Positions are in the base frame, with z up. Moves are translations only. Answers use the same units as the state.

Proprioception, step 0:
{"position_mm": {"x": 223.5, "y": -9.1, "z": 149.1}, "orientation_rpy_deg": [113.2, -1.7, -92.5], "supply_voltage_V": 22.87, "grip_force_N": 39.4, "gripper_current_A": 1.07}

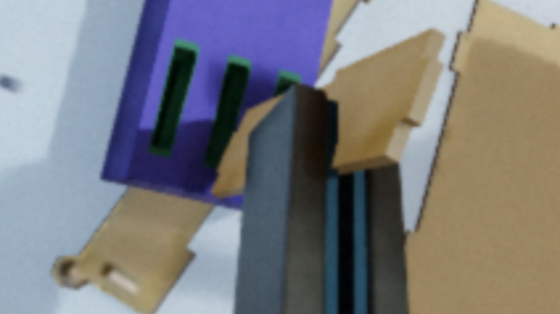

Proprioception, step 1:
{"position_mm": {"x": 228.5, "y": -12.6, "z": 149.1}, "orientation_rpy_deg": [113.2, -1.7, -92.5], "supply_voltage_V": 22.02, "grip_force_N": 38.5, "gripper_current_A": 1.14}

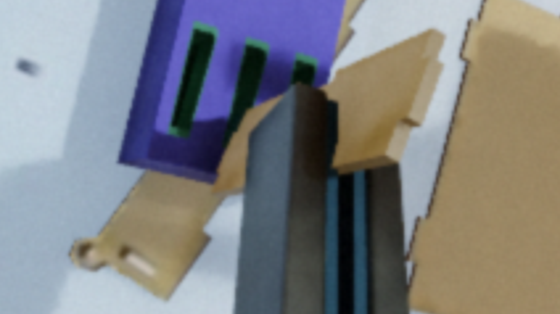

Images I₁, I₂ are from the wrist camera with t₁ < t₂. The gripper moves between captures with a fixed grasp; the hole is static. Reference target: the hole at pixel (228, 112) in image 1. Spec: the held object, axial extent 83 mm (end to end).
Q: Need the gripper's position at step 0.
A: {"x": 223.5, "y": -9.1, "z": 149.1}

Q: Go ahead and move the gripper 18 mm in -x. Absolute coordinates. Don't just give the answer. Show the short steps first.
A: Now at {"x": 228.5, "y": -12.6, "z": 149.1}
Move by {"x": -18.0, "y": 0.0, "z": 0.0}
x: 228.5 - 18.0 = 210.5
y: -12.6 + 0.0 = -12.6
z: 149.1 + 0.0 = 149.1
Answer: {"x": 210.5, "y": -12.6, "z": 149.1}
